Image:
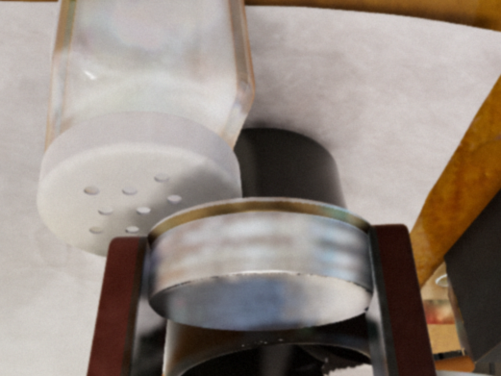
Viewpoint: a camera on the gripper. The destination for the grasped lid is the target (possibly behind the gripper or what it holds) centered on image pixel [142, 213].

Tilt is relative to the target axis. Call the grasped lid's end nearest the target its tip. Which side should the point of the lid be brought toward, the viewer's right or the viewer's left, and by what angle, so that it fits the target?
The viewer's left, 4°
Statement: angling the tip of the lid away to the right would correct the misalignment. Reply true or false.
false
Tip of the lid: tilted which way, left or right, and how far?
4° to the right
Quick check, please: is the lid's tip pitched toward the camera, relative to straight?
Yes
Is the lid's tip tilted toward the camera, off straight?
Yes.
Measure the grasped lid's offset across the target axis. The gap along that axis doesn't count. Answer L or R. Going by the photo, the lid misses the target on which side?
R
